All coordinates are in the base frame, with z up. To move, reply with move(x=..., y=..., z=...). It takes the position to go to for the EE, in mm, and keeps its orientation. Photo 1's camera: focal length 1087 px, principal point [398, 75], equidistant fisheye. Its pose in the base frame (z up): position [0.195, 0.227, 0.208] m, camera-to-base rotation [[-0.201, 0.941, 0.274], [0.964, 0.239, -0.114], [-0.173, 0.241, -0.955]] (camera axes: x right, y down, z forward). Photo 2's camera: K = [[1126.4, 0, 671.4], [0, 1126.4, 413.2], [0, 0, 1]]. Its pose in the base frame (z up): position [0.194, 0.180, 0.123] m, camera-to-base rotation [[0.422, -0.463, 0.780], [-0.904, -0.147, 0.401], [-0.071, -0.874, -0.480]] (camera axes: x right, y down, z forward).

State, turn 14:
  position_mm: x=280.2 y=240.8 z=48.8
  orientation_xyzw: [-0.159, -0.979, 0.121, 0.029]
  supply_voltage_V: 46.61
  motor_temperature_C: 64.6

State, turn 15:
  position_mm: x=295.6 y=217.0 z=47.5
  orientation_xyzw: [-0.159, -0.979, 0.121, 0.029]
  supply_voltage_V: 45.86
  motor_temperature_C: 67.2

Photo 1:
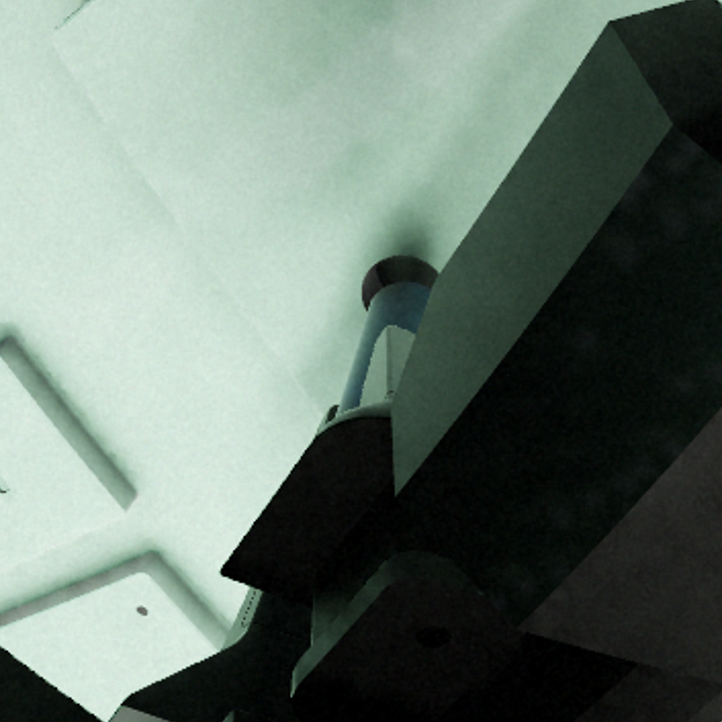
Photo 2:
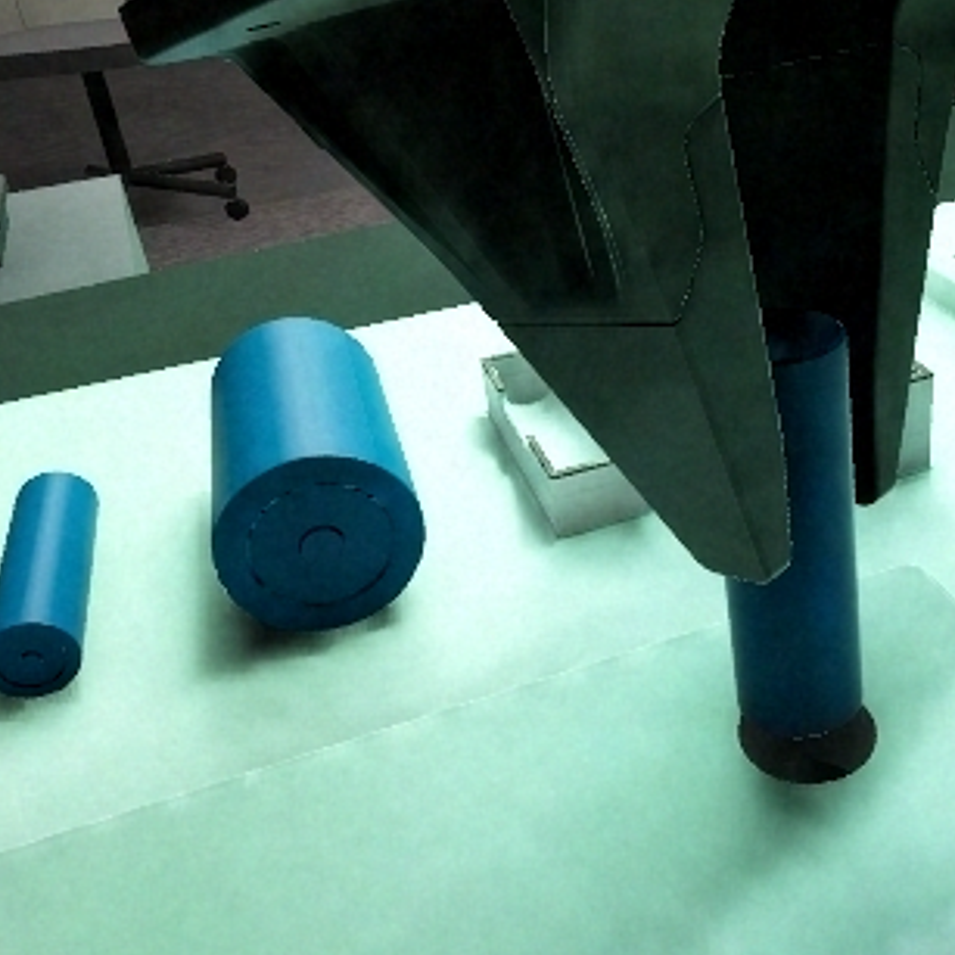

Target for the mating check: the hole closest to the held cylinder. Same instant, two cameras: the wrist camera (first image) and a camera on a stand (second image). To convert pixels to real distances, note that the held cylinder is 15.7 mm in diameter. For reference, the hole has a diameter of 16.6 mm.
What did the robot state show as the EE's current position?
x=295.6 y=217.0 z=47.5
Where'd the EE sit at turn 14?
x=280.2 y=240.8 z=48.8
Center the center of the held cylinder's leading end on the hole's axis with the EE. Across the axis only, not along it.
move(x=292.7, y=215.1, z=47.5)
